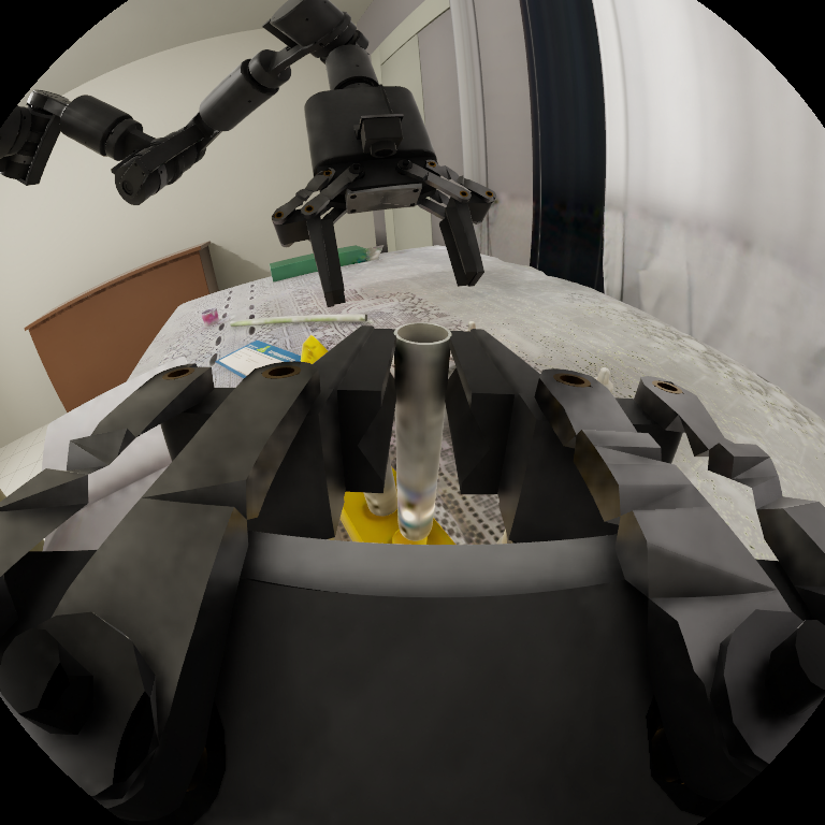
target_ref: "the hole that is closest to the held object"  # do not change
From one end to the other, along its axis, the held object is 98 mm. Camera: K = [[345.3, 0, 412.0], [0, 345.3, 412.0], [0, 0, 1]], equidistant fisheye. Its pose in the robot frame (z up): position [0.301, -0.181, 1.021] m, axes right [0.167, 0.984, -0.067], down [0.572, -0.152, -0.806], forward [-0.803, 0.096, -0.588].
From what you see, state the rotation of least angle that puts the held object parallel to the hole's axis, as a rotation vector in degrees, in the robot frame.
[5, -1, 0]
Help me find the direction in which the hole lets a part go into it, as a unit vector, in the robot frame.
[0.00, 0.00, -1.00]
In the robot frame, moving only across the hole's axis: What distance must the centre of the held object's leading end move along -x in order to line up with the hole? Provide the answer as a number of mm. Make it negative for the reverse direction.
-1.9
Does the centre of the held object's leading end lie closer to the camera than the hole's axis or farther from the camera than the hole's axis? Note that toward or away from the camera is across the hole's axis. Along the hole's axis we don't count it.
farther
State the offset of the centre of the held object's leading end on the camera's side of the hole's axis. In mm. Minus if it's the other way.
-2.1
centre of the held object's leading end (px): [415, 531]
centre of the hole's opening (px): [409, 539]
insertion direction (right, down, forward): [0.07, 0.81, 0.59]
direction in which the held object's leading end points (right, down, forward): [-0.02, 0.81, 0.59]
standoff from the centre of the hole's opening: 3.7 mm
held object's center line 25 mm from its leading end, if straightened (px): [411, 498]
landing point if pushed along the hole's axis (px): [415, 535]
